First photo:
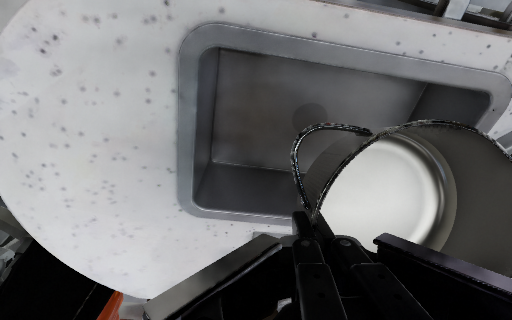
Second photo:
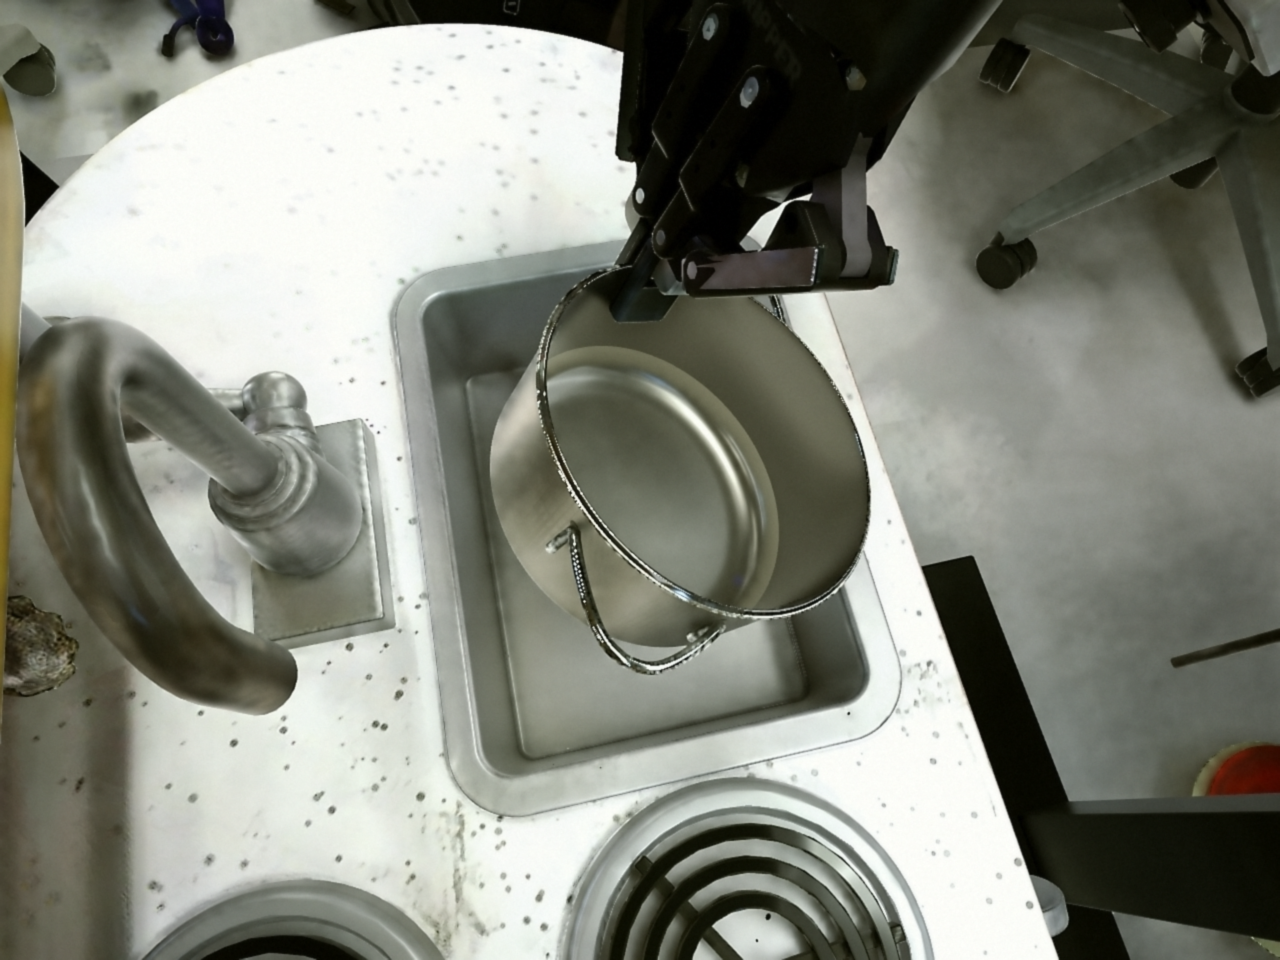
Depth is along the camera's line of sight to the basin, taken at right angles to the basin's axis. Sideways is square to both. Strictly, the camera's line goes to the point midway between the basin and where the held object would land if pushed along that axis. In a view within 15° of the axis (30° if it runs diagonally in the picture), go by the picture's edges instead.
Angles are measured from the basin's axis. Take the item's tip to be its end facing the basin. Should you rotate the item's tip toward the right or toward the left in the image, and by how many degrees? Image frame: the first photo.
Toward the right, 16.6°
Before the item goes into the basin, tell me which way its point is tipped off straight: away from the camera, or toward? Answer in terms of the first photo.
Away
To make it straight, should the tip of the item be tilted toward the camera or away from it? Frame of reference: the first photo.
The tip should be tilted 23.7° toward the camera.
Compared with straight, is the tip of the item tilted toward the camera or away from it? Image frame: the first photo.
The tip is tilted 23.7° away from the camera.
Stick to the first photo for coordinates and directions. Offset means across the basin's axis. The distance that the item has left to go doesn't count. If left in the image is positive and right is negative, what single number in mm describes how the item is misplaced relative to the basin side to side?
-18 mm
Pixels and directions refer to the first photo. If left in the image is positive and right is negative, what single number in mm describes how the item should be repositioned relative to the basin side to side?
+18 mm
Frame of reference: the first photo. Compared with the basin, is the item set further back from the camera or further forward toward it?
Further back
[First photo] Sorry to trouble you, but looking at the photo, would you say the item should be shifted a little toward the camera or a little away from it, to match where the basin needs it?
toward
